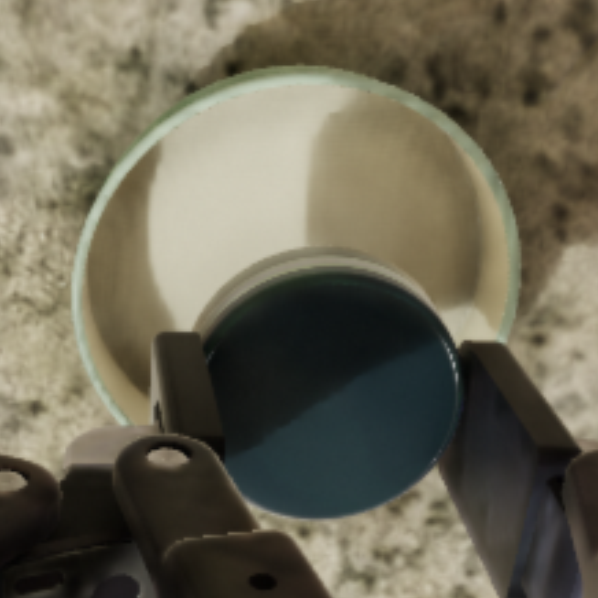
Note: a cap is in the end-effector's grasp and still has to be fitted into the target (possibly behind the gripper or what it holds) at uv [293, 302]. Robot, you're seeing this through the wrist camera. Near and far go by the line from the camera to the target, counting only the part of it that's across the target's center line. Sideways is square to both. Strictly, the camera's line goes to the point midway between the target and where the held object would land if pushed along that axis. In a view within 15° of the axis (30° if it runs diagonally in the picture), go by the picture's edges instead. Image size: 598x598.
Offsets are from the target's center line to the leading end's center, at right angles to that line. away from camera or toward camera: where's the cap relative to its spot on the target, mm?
away from camera, 5.5 mm
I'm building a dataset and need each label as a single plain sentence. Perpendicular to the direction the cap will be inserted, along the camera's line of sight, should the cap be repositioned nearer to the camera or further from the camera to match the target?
It should be repositioned nearer to the camera.
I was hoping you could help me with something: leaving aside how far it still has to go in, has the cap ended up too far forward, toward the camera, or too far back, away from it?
back
